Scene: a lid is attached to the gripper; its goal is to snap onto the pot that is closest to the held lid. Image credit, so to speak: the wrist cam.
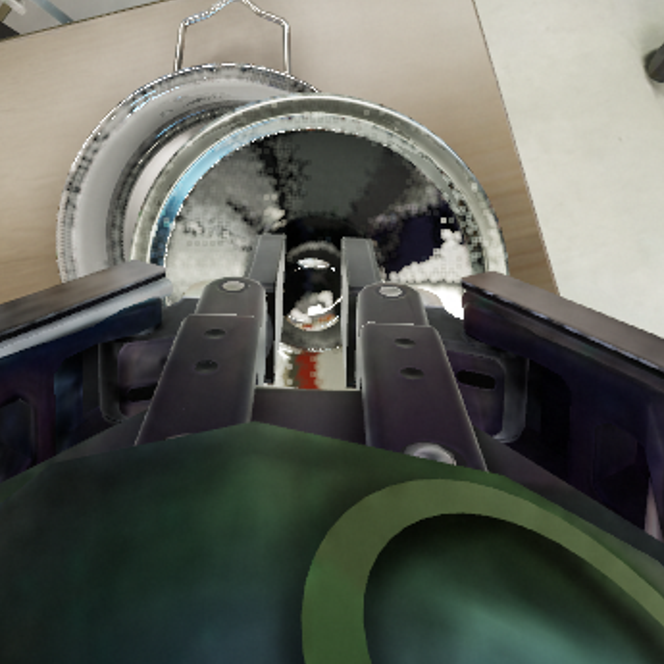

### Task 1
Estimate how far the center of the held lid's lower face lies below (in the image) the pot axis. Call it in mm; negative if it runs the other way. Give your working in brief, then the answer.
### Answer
Leading end at [314, 279], pot at [221, 228]
Gap along the axis ≈ 12.6 mm
Pushed straight on, it lands at [316, 277]
Its miss has a component of 48.3 px down in the image
Scale that way ≈ 3.56 px/mm
Offset = 48.3 / 3.56 = 13.6 mm
=> 13.6
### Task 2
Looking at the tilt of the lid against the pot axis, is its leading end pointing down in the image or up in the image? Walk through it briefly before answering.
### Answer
Leading end at [314, 279]
10 mm back along its center line: [312, 292]
If it were straight, that would be at [312, 281]
The difference has a component of 11.4 px down in the image
At about 4.11 px/mm, that's 11.4 / 4.11 = 2.8 mm
Its back end leans asin(2.8 / 10) = 16° that way, so its leading end points up in the image
=> up
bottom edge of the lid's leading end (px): [318, 431]
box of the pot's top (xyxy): [57, 62, 395, 409]
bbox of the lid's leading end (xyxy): [158, 120, 478, 431]
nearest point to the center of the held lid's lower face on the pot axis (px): [213, 227]
